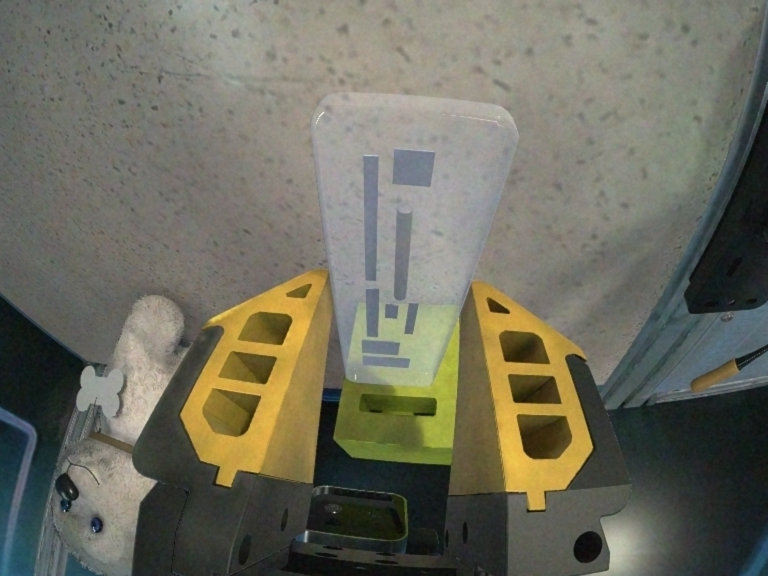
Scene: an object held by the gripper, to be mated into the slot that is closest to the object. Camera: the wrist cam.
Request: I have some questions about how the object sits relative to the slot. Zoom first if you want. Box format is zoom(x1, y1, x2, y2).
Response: zoom(80, 110, 520, 550)
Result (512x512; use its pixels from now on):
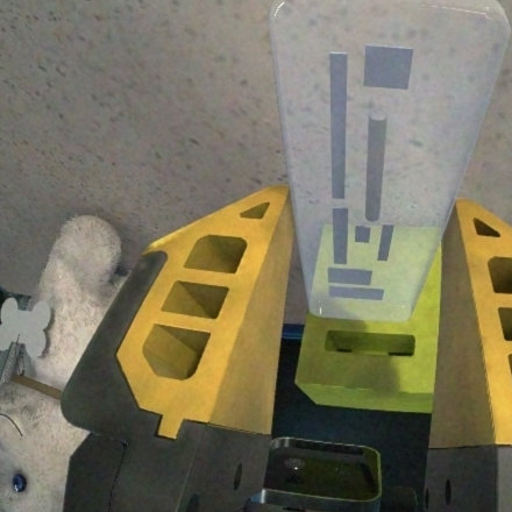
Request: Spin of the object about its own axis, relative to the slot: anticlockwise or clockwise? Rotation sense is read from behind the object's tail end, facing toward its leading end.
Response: anticlockwise
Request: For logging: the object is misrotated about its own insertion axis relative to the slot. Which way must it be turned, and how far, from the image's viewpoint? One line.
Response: clockwise 3 degrees
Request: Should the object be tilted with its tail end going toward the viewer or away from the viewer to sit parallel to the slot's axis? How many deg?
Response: 4° away
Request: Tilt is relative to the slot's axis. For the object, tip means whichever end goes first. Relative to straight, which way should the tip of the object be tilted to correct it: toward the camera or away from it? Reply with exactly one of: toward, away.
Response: toward
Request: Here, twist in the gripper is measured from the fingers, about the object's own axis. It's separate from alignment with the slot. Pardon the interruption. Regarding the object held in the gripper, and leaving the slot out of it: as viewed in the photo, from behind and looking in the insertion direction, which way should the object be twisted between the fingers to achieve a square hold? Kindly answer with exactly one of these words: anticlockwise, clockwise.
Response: clockwise
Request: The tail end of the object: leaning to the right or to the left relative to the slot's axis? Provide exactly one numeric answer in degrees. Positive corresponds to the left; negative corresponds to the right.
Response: -8
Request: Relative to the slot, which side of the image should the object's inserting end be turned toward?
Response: Right
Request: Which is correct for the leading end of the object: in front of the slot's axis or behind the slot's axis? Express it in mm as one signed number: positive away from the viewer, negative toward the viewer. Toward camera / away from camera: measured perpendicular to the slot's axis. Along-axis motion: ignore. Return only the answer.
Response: 0
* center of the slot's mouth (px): (369, 343)
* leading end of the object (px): (360, 312)
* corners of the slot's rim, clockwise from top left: (326, 329), (415, 334), (414, 356), (323, 350)
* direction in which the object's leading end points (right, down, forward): [-0.02, 0.57, 0.82]
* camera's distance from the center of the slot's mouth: 20.0 cm
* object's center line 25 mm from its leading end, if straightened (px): (351, 282)
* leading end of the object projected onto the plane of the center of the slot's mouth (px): (369, 343)
